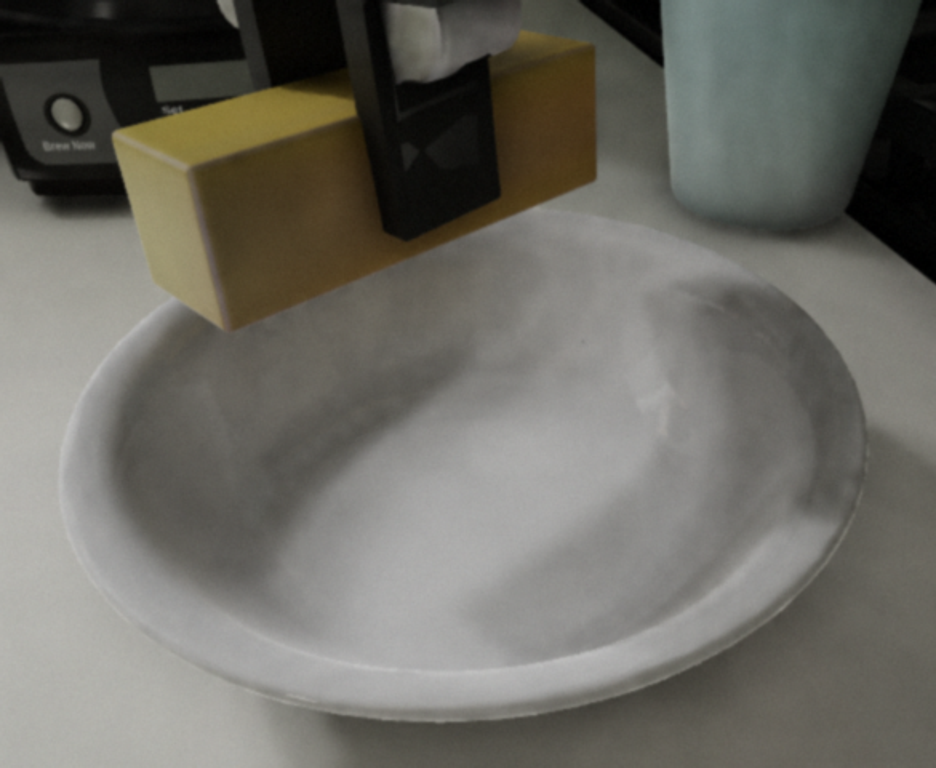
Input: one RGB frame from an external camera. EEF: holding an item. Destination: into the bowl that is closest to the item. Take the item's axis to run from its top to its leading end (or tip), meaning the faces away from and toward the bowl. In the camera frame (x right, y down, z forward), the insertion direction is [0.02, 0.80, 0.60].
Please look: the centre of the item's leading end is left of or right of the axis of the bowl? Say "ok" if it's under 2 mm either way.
left

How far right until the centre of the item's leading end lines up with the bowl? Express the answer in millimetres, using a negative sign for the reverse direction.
10.5

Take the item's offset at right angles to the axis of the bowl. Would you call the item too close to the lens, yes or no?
No

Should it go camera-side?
Yes.

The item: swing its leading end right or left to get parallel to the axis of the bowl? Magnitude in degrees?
2° left

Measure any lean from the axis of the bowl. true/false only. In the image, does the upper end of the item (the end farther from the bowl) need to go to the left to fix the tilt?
false

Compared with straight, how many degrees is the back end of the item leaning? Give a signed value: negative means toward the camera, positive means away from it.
+4°

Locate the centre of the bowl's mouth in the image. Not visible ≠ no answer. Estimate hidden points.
(463, 379)

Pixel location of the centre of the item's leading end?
(392, 229)

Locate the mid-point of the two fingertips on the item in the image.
(384, 193)

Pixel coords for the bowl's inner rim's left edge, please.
(92, 410)

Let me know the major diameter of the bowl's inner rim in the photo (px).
754

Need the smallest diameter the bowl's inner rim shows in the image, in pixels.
462

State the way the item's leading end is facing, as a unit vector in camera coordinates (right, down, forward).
[0.06, 0.84, 0.54]

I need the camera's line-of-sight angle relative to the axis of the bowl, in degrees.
54

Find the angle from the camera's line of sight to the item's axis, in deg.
67

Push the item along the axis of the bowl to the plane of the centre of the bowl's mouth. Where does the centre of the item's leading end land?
(402, 321)

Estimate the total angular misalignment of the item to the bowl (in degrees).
5
